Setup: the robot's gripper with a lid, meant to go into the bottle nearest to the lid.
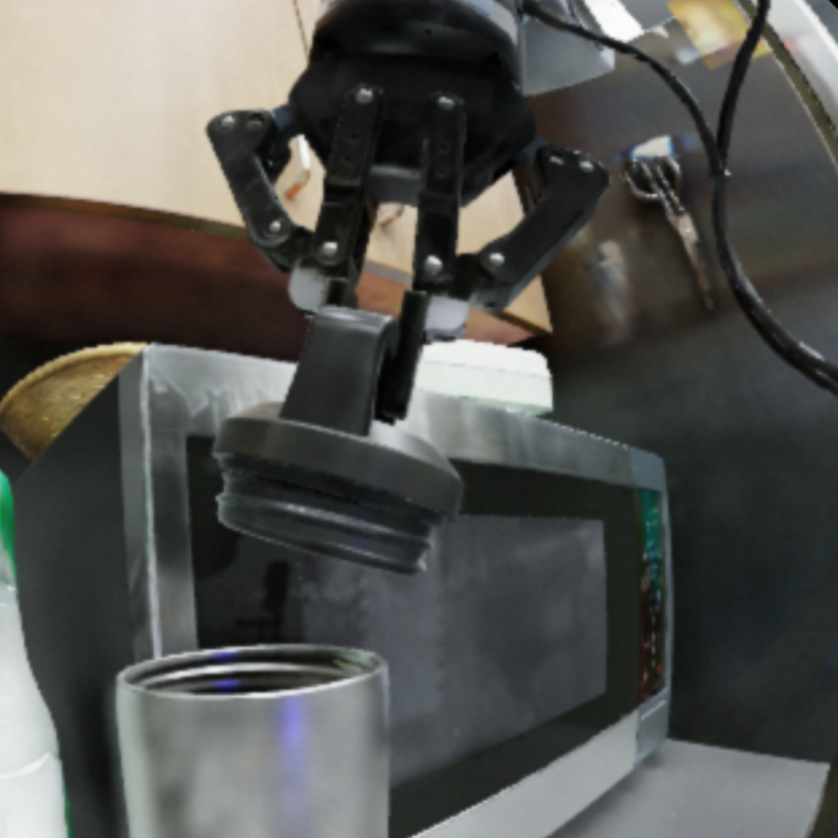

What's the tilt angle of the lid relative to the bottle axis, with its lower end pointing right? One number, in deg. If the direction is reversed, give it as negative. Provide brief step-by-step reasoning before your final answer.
Lower end at (317, 549)
50 mm back along its center line: (359, 390)
If it were straight, that would be at (304, 387)
The difference has a component of 52.7 px right
At about 3.27 px/mm, that's 52.7 / 3.27 = 16.1 mm
Its top leans asin(16.1 / 50) = 19° that way, so its lower end points left
So: -19
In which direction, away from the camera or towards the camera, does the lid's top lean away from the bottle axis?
Towards
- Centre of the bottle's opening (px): (251, 666)
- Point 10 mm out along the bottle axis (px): (249, 630)
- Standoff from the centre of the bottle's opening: 31.0 mm
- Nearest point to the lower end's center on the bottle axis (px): (244, 553)
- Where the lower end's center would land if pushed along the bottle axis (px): (322, 653)
